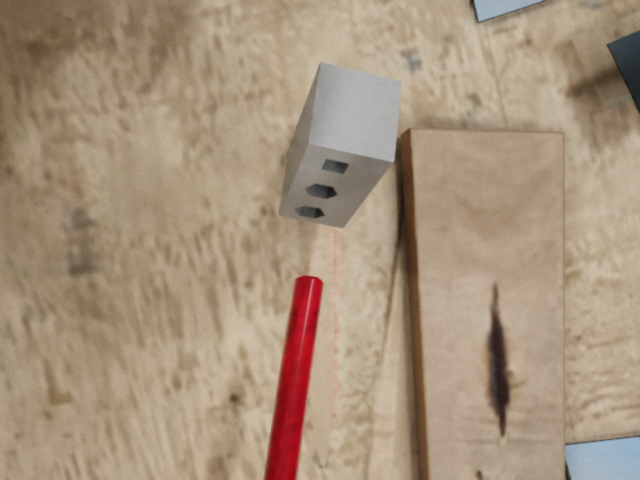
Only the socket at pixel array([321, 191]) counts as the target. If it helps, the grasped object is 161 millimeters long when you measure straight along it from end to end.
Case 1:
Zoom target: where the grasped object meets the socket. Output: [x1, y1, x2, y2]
[100, 100, 460, 460]
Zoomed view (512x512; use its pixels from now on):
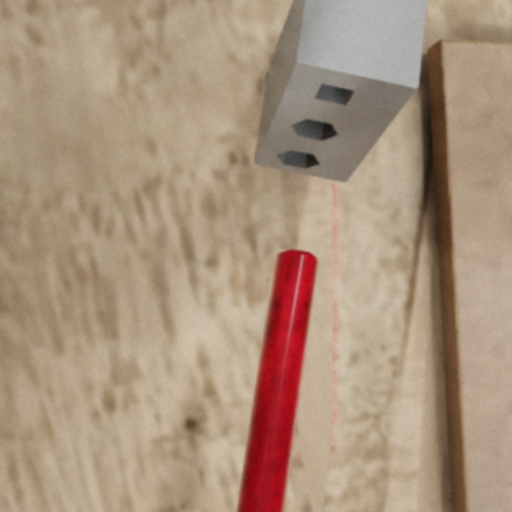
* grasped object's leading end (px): x=297, y=252
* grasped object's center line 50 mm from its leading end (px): x=262, y=490
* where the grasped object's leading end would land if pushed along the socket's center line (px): x=316, y=113
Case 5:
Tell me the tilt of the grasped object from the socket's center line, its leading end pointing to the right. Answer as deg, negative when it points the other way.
1
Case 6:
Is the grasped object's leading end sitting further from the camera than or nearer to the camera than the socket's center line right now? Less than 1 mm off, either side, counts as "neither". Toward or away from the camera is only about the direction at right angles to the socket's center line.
nearer
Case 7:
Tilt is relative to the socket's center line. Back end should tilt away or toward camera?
toward
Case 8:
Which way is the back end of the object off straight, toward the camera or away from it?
Away from the camera, by 6°.
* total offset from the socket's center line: 9.5 mm
